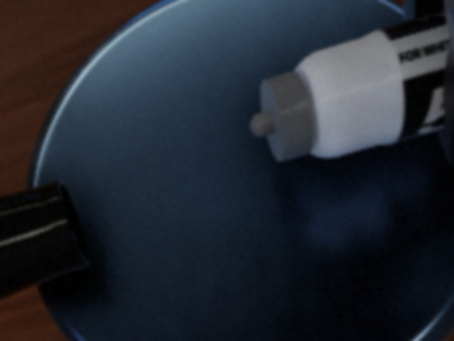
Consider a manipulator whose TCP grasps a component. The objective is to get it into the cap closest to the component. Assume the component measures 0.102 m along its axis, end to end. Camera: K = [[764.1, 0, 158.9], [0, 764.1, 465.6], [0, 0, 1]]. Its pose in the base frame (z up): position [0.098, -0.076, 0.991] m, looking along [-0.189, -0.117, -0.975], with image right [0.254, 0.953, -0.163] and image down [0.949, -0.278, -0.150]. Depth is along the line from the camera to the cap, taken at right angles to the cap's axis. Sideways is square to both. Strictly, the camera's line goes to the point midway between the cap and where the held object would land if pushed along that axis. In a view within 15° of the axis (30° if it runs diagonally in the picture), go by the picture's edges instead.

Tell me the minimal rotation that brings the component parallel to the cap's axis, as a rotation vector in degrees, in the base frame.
[5, 0, -1]
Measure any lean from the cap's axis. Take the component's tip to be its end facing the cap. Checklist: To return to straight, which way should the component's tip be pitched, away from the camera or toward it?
The tip should be pitched 5° away from the camera.
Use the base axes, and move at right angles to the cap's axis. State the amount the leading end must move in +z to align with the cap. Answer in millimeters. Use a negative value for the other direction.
-6
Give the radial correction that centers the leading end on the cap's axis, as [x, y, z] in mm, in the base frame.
[2.6, 0.0, -6.4]
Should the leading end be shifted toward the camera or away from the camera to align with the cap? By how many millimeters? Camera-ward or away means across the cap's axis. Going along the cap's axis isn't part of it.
Unclear from this view: somewhere between 2 mm toward and 11 mm away. A closer look or another angle would help.
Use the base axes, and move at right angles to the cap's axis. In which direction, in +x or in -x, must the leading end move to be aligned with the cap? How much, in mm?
+x, 3 mm
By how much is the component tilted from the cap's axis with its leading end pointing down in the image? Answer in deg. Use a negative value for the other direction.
-2
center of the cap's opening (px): (74, 222)
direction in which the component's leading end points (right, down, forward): [-0.96, 0.27, 0.03]
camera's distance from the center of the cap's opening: 14.5 cm
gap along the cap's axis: 34 mm
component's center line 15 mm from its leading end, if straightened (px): (338, 98)
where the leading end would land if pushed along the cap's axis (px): (61, 192)
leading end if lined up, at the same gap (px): (256, 162)
